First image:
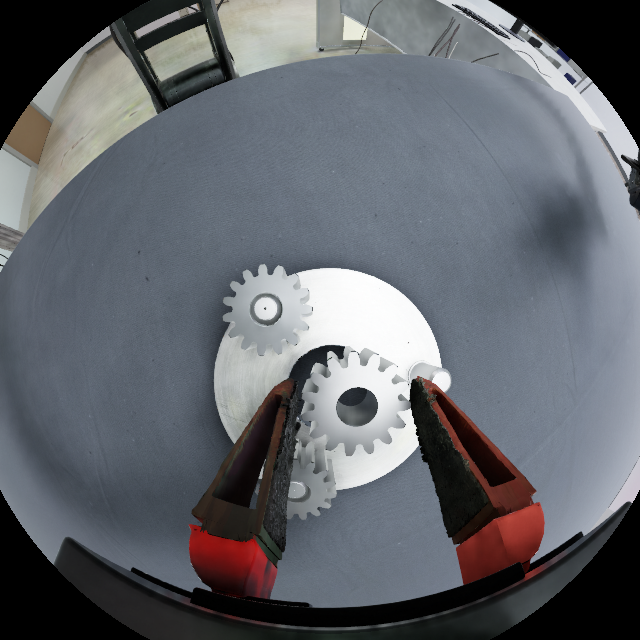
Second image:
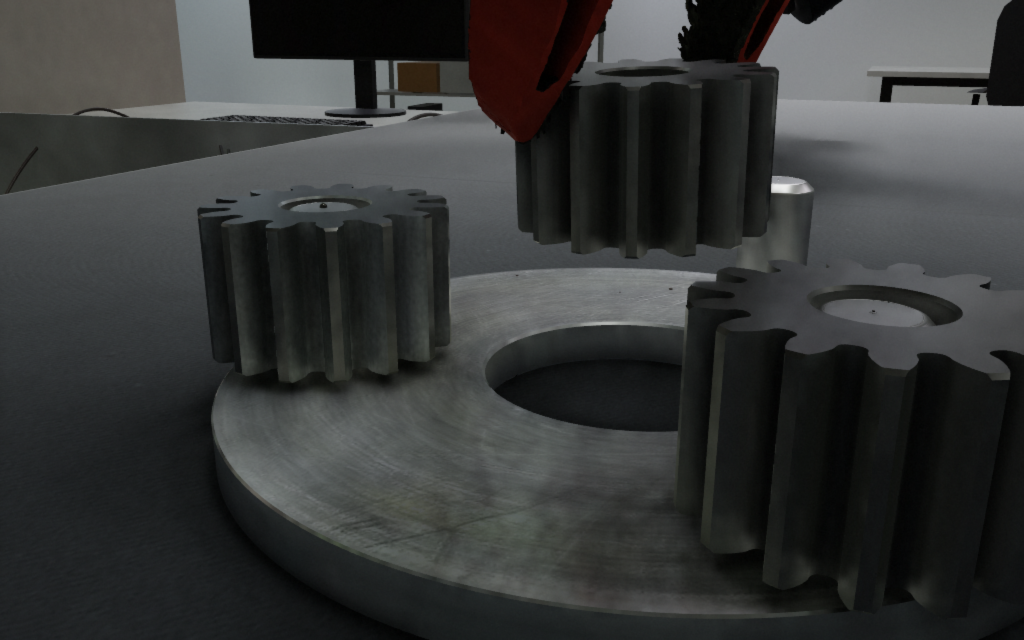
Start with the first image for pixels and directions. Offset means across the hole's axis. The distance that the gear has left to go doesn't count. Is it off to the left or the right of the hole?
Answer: right

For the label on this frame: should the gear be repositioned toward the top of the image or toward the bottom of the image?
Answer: Bottom

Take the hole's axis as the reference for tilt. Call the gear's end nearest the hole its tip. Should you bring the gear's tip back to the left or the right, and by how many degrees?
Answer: The left, 4°

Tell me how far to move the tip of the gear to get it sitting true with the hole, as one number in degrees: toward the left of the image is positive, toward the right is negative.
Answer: 4°

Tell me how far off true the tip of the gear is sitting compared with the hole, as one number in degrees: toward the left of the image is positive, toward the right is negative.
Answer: -4°
